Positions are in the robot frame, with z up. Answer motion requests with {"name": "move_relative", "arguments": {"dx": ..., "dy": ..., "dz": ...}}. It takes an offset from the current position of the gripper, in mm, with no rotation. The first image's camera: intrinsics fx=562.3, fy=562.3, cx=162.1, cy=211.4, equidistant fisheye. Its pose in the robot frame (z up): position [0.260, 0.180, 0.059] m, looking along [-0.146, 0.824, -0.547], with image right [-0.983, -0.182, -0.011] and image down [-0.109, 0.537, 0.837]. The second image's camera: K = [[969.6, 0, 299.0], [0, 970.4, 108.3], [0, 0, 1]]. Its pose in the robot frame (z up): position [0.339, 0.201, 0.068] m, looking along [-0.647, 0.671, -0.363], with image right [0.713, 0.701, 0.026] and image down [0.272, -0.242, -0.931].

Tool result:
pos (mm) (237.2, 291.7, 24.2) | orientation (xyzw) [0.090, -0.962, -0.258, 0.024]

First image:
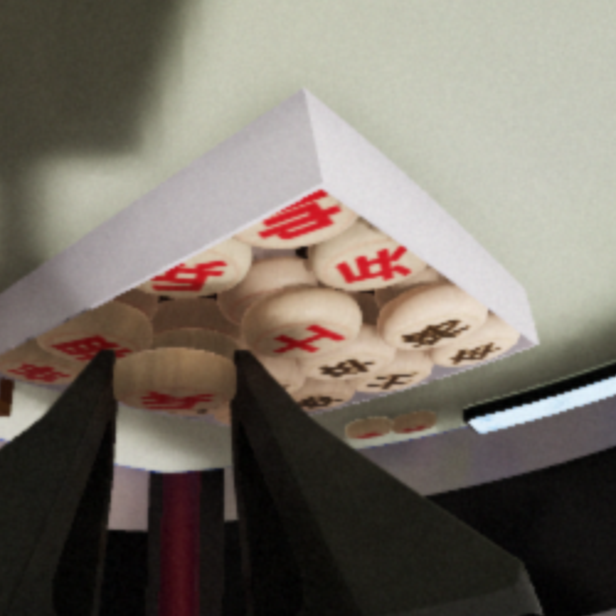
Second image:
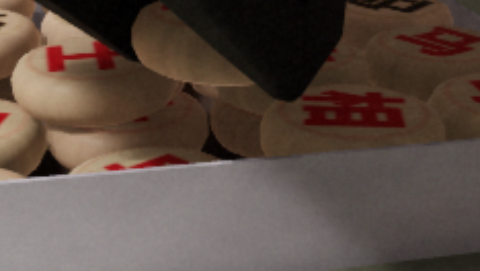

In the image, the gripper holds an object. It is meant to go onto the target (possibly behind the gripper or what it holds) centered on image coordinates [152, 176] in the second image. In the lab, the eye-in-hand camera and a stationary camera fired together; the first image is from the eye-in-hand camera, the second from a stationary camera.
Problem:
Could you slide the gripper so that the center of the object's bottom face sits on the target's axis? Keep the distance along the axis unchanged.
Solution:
{"name": "move_relative", "arguments": {"dx": 1.1, "dy": -14.7, "dz": 0.0}}
